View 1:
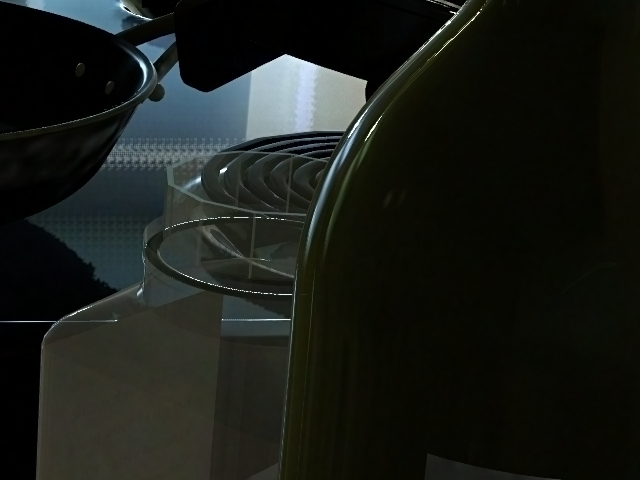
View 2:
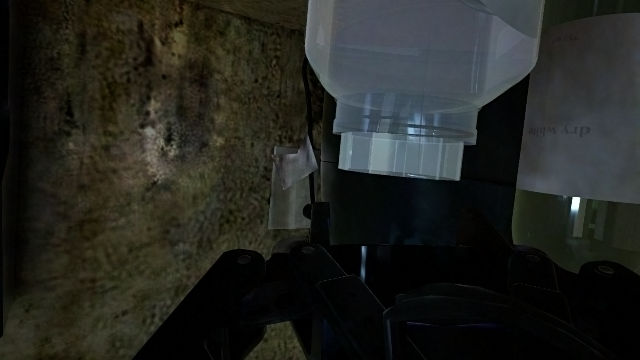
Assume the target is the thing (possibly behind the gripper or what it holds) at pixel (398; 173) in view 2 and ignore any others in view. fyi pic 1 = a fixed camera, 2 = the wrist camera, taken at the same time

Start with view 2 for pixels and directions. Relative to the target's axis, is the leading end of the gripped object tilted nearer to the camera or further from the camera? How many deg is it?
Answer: Further, 13°

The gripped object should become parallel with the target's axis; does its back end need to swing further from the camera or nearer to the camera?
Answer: Further

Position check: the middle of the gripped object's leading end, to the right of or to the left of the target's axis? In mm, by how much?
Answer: Right, 3.8 mm

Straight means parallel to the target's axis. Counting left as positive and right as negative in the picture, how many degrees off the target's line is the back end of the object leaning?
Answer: -7°

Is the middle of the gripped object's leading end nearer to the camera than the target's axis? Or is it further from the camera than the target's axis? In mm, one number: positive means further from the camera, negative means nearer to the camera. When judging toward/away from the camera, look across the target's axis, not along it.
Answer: -13.6

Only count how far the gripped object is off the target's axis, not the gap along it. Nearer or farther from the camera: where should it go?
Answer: farther
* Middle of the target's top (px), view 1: [274, 181]
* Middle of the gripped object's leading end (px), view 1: [332, 59]
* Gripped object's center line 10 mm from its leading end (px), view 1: [346, 16]
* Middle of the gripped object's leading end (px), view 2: [400, 246]
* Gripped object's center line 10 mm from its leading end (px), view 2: [401, 273]
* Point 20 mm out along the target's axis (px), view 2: [393, 222]
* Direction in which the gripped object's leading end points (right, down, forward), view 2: [0.02, -0.98, 0.18]
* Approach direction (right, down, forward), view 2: [0.09, -0.99, -0.07]
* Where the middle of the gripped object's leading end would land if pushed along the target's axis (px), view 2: [407, 176]
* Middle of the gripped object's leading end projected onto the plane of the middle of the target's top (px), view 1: [321, 173]

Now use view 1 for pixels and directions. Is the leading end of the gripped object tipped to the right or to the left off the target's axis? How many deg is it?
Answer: Left, 13°

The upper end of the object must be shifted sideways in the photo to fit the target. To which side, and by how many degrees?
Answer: Left, 13°
